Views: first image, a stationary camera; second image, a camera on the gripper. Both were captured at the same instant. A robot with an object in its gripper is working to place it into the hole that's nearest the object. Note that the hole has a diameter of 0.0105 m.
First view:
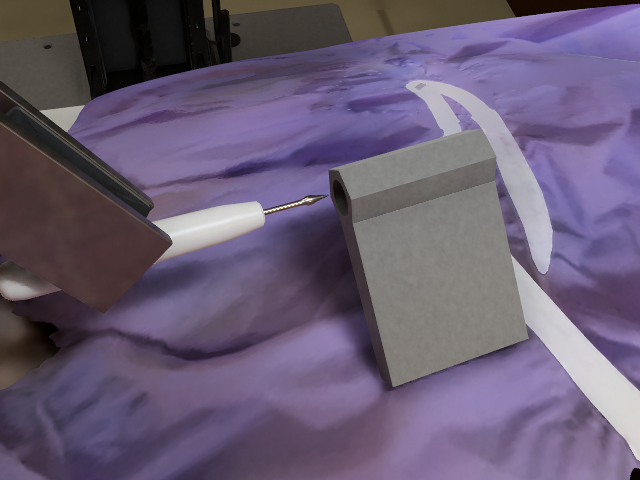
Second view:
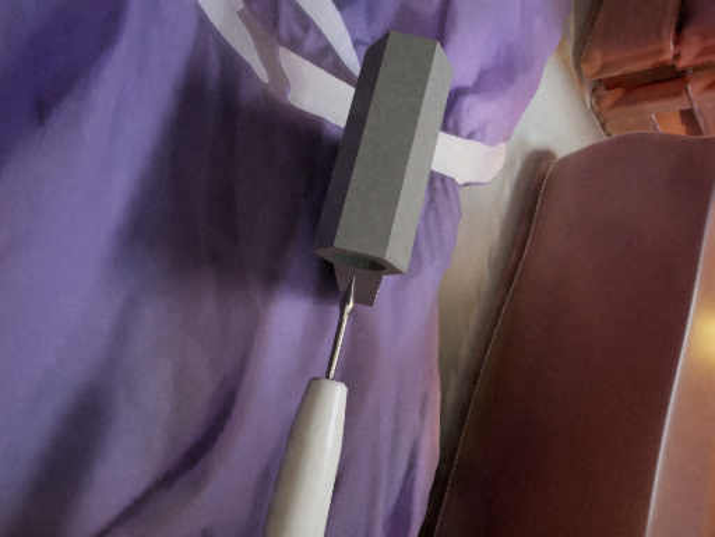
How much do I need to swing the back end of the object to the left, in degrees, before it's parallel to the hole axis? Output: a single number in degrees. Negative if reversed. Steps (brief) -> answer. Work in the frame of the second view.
Leading end at (353, 275)
30 mm back along its center line: (315, 441)
If it were straight, that would be at (311, 439)
The difference has a component of 3.4 px to the right
At about 5.77 px/mm, that's 3.4 / 5.77 = 0.6 mm
Its back end leans asin(0.6 / 30) = 1° that way, so its leading end points to the left
Final answer: 1
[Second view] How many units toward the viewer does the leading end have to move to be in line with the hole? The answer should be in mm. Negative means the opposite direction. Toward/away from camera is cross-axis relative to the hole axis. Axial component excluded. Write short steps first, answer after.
The second view: leading end at (353, 275), hole at (358, 262)
The first view: leading end at (328, 195), hole at (340, 198)
Let g be the gap along the axis, d the offset away from the second view's camera, and s the offset to the right in the second view
s ≈ -0.3 mm
In the second view it looks 2.6 mm out along the axis: 0.98 g + 0.21 d = 2.6
In the first view it looks -1.7 mm across the axis (down is positive): 0.98 d + 0.18 s = -1.7
Solving: g = 3.0 mm, d = -1.7 mm
Final answer: -1.7
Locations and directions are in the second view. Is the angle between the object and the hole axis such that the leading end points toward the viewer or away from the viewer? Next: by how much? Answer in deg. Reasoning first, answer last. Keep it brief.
If it were straight, the object would be seen about 79° from end-on
It's seen about 78° from end-on
Its back end leans 79 - 78 = 1° toward the viewer, so its leading end points away from the viewer
Final answer: Away, 1°
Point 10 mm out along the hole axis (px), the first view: (306, 208)
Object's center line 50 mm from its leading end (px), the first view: (149, 243)
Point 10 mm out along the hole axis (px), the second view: (345, 313)
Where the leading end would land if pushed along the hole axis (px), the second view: (357, 260)
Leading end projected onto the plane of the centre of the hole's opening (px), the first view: (338, 192)
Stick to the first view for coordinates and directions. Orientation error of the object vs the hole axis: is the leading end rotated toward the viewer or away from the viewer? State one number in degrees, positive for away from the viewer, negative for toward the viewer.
1
